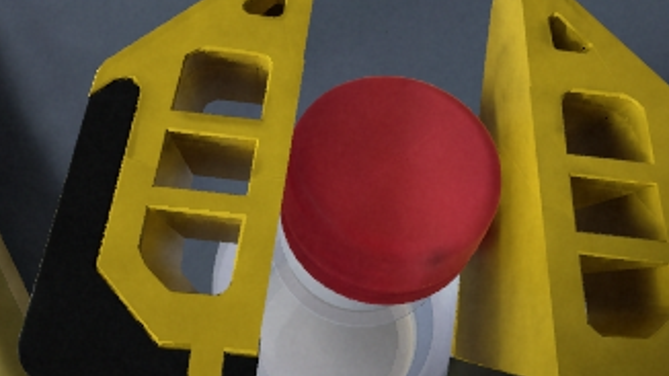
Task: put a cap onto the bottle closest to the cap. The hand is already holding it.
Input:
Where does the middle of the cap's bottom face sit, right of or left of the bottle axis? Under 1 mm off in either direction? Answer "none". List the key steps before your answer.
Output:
Leading end at (379, 213), bottle at (366, 216)
Gap along the axis ≈ 5.8 mm
Pushed straight on, it lands at (376, 221)
Its miss has a component of 9.9 px right
Scale that way ≈ 6.13 px/mm
Offset = 9.9 / 6.13 = 1.6 mm
Final answer: Right
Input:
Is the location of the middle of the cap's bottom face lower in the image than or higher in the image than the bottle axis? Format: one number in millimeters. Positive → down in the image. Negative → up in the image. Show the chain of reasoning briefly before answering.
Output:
Leading end at (379, 213), bottle at (366, 216)
Gap along the axis ≈ 5.8 mm
Pushed straight on, it lands at (376, 221)
Its miss has a component of 4.7 px down in the image
Scale that way ≈ 6.0 px/mm
Offset = 4.7 / 6.0 = 0.8 mm
Final answer: 0.8
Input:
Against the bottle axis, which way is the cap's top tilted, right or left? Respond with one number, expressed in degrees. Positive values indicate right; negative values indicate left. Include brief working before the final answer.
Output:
Leading end at (379, 213)
10 mm back along its center line: (389, 181)
If it were straight, that would be at (384, 198)
The difference has a component of 5.7 px right
At about 6.83 px/mm, that's 5.7 / 6.83 = 0.8 mm
Its top leans asin(0.8 / 10) = 5° that way, so its leading end points left
Final answer: 5
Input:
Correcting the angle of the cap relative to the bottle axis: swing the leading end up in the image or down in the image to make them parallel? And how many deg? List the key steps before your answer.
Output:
Leading end at (379, 213)
10 mm back along its center line: (389, 181)
If it were straight, that would be at (384, 198)
The difference has a component of 17.0 px up in the image
At about 6.63 px/mm, that's 17.0 / 6.63 = 2.6 mm
Its top leans asin(2.6 / 10) = 15° that way, so its leading end points down in the image
Final answer: Up, 15°
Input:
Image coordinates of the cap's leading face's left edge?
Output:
(279, 209)
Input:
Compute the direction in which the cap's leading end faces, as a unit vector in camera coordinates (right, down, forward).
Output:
[-0.10, 0.48, 0.87]
